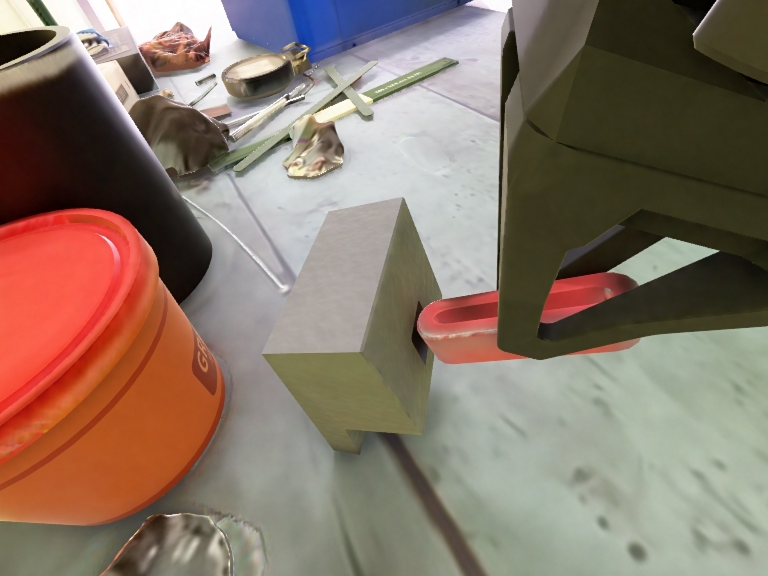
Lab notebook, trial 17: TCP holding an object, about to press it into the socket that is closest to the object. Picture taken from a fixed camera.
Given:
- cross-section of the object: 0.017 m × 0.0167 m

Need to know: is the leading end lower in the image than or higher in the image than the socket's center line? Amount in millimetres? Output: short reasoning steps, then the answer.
Leading end at (425, 333), socket at (421, 332)
Gap along the axis ≈ 2.7 mm
Pushed straight in, it lands at (418, 334)
Its miss has a component of 1.1 px toward the bottom of the picture
Scale that way ≈ 2.72 px/mm
Offset = 1.1 / 2.72 = 0.4 mm
Answer: 0.4 mm lower
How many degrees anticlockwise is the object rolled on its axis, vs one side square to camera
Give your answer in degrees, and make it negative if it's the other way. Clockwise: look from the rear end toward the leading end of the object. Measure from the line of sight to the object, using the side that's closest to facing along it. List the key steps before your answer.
Across its leading end, its midline runs from (423, 345) to (426, 322)
Square to the camera, that would run from (427, 347) to (423, 320)
So it's rolled about 35° clockwise
Answer: -35
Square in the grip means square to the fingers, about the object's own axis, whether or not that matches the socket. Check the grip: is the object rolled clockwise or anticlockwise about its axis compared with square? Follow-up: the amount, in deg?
1° anticlockwise
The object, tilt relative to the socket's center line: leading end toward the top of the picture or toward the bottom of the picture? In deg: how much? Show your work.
Leading end at (425, 333)
30 mm back along its center line: (510, 323)
If it were straight, that would be at (512, 330)
The difference has a component of 7.4 px toward the top of the picture
At about 3.09 px/mm, that's 7.4 / 3.09 = 2.4 mm
Its rear end leans asin(2.4 / 30) = 5° that way, so its leading end points toward the bottom of the picture
Answer: 5° down
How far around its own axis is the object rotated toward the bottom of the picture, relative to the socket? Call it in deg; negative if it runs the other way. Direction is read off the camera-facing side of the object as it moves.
1
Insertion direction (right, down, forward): [-0.91, 0.08, 0.40]
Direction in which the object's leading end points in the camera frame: [-0.87, 0.17, 0.47]
